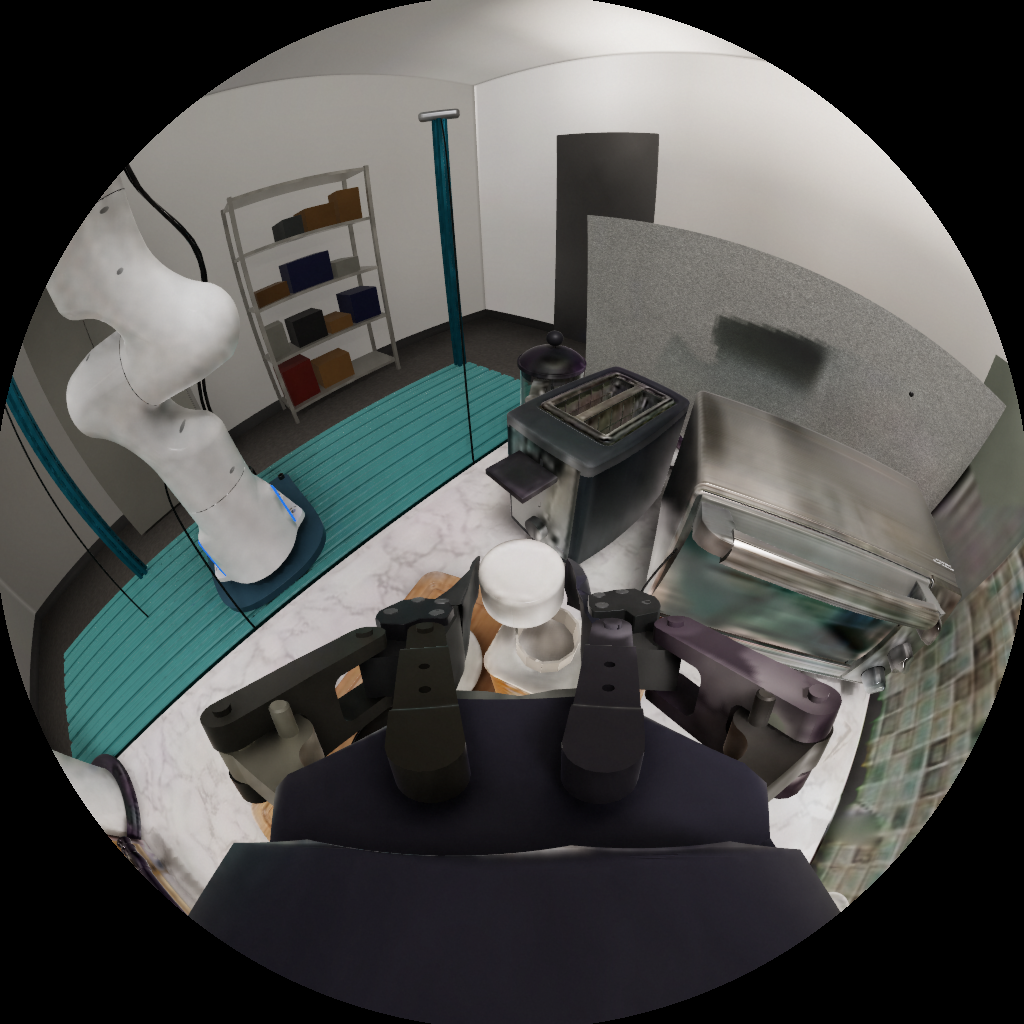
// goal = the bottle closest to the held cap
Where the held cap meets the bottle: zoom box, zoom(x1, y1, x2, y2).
zoom(430, 520, 640, 730)
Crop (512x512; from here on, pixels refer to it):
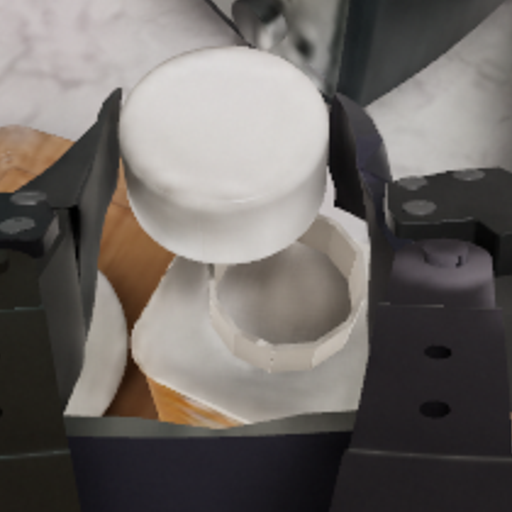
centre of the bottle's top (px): (287,275)
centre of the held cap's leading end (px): (226,181)
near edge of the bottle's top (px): (283,352)
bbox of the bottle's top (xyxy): [208, 206, 367, 351]
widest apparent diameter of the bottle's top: 161 px
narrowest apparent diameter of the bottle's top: 144 px
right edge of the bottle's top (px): (368,280)
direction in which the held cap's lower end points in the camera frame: [0.04, 0.76, 0.65]
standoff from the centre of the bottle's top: 23 mm
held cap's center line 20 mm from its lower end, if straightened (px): (226,132)
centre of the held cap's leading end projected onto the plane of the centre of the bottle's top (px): (226,228)
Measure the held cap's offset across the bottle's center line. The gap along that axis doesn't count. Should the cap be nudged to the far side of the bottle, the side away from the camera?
No
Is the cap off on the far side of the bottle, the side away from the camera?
Yes
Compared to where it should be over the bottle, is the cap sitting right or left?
left
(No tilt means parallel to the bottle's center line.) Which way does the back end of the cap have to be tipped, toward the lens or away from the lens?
Toward the lens
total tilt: 7 deg
